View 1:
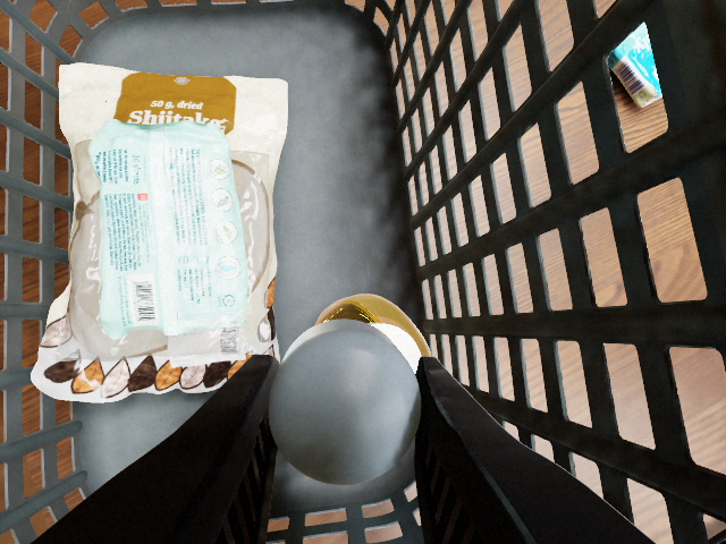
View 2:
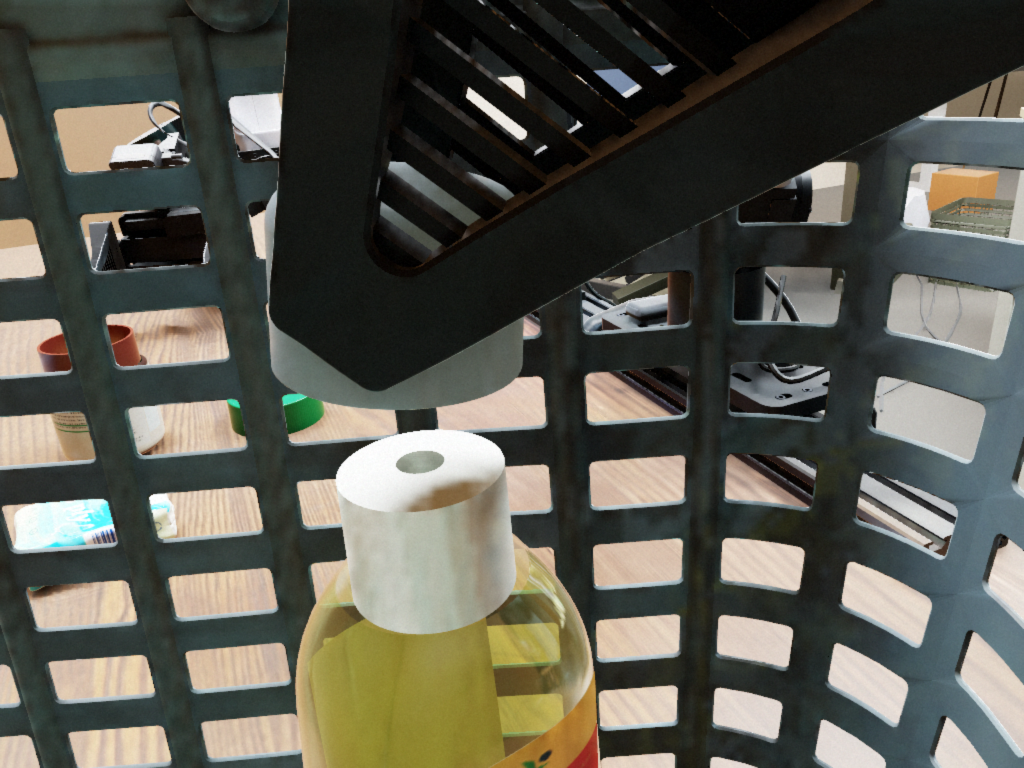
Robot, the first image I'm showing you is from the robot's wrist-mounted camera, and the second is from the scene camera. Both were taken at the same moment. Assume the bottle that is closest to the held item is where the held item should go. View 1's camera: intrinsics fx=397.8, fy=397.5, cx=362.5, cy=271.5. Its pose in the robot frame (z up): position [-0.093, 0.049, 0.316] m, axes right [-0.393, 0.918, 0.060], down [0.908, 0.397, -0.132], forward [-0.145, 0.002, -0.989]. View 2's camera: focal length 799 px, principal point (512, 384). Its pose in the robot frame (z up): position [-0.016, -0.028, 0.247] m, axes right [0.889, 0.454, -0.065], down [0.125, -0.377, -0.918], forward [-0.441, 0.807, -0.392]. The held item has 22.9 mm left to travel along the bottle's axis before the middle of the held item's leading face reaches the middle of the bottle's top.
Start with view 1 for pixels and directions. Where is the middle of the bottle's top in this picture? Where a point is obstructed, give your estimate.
(380, 366)

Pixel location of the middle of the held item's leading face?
(343, 383)

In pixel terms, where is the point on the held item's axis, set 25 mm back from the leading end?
(346, 414)

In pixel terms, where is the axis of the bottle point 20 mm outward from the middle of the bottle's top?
(388, 374)

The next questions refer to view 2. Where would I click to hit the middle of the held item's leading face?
(399, 359)

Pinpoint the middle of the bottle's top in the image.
(420, 462)

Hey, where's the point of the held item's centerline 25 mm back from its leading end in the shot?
(397, 174)

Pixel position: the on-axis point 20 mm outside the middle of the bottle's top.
(405, 348)

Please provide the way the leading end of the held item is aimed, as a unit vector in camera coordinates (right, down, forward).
[-0.05, 0.92, 0.38]

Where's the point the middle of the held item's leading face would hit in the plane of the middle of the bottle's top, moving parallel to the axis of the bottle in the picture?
(418, 502)

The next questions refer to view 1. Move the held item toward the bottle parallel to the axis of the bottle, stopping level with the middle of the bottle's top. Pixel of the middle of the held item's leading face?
(342, 372)

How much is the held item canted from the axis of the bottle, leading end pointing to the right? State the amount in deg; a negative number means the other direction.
-1

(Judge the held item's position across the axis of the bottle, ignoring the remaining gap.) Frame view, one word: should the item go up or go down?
up

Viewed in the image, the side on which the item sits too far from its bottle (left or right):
Left

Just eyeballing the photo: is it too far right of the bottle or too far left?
It's too far left.

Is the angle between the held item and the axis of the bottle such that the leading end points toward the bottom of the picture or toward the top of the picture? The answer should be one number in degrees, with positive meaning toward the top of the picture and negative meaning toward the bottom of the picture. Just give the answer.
6

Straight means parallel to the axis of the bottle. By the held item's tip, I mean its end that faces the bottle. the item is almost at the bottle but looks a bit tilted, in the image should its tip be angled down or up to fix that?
its tip should be angled down.

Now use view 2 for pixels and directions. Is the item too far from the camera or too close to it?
Too close to the camera, by 12.5 mm.

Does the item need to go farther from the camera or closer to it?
Farther from the camera, by 12.5 mm.
